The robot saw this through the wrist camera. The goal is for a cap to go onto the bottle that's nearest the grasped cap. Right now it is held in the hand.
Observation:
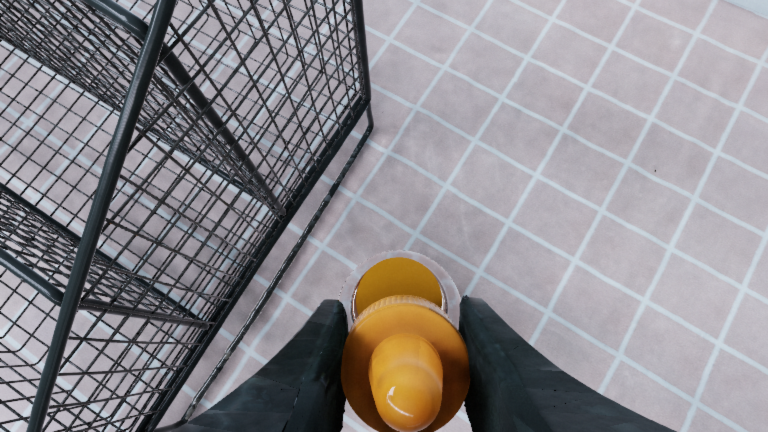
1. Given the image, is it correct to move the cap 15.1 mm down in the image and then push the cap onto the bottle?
No. That move goes the wrong way. Swing the cap's upper end 8.4° up in the image, pivoting on its bottom. Shift the cap 15.1 mm up in the image. Then guide it straight on.
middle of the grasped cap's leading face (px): (403, 354)
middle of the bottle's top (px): (398, 299)
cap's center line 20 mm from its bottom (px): (404, 371)
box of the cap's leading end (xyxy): [345, 294, 462, 416]
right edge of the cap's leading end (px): (462, 354)
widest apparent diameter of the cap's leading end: 122 px
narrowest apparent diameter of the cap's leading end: 117 px
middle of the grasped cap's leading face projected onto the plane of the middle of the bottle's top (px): (403, 353)
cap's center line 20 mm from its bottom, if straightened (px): (404, 357)
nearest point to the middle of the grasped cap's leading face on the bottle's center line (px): (398, 297)
